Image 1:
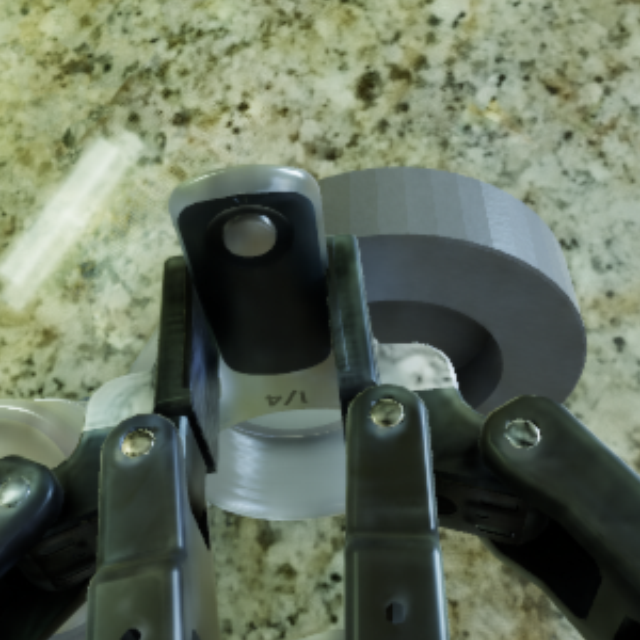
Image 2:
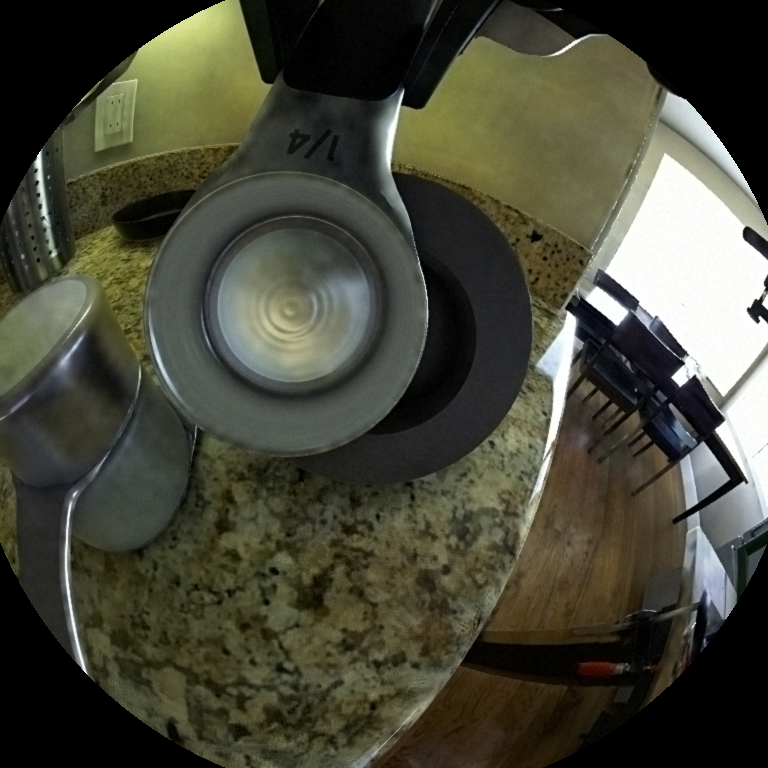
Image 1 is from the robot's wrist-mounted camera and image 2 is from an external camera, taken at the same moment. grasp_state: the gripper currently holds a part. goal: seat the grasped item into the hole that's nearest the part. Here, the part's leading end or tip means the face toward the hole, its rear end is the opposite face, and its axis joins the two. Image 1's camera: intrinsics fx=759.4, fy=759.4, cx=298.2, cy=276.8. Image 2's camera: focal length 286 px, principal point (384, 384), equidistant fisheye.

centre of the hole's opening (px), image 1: (391, 373)
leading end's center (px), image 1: (297, 386)
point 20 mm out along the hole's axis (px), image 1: (395, 432)
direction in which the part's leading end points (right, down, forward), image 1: [-0.06, -0.74, 0.67]
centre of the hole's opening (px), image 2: (379, 343)
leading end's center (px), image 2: (291, 307)
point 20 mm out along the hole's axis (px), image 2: (384, 360)
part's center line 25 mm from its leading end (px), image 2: (272, 326)
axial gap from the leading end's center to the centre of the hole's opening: 8 mm
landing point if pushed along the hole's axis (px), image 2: (297, 305)
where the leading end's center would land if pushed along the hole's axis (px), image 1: (298, 363)

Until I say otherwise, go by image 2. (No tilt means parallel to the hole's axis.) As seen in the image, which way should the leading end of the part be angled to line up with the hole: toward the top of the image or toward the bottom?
bottom

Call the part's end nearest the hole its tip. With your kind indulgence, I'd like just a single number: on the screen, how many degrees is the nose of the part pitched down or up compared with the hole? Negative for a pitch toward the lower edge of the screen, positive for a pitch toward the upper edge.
+4°

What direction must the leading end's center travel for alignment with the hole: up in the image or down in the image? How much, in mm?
down, 12 mm

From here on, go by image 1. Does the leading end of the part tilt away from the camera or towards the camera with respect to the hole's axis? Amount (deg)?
towards, 2°
